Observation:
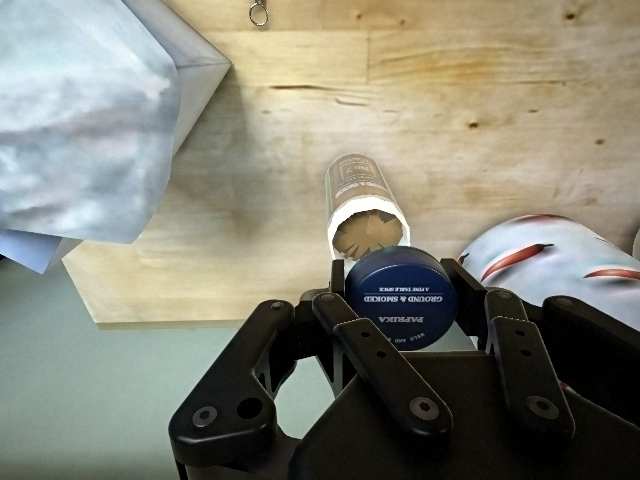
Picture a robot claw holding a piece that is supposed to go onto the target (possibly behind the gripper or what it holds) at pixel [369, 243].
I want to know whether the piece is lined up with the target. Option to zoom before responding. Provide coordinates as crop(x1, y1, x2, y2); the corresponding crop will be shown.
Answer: crop(270, 150, 500, 380)
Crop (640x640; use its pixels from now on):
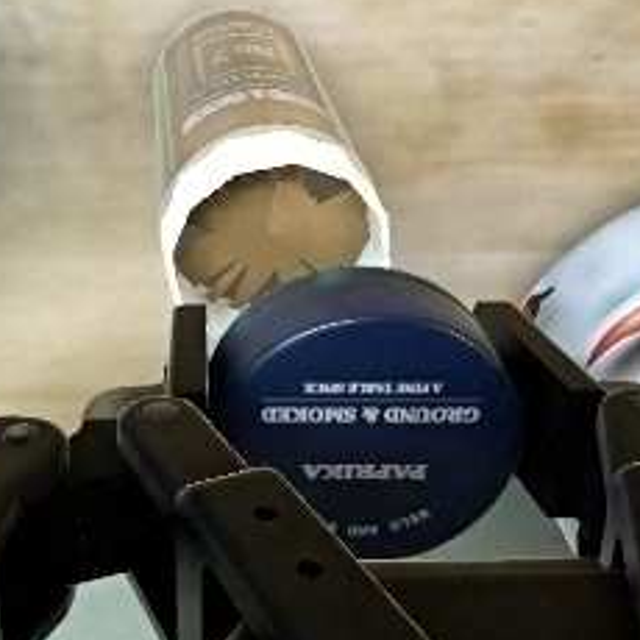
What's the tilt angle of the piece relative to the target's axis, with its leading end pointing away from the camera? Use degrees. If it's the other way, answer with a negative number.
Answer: 7
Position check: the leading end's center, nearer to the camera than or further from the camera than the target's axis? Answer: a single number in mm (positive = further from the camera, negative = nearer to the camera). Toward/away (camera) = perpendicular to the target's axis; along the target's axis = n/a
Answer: 13.1
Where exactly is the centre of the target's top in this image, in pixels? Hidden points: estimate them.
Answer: (278, 260)
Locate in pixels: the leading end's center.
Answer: (347, 395)
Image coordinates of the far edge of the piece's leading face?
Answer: (380, 503)
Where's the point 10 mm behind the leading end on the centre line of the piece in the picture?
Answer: (358, 429)
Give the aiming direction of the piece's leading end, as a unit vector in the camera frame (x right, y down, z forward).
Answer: [0.03, -0.42, 0.91]
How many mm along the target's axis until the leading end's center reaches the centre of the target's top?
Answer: 29.0 mm
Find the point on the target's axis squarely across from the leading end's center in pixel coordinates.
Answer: (303, 347)
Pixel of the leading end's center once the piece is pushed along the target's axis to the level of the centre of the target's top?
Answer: (317, 304)
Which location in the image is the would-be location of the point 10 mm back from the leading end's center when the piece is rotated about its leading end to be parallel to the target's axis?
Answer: (360, 434)
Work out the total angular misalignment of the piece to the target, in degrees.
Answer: 7
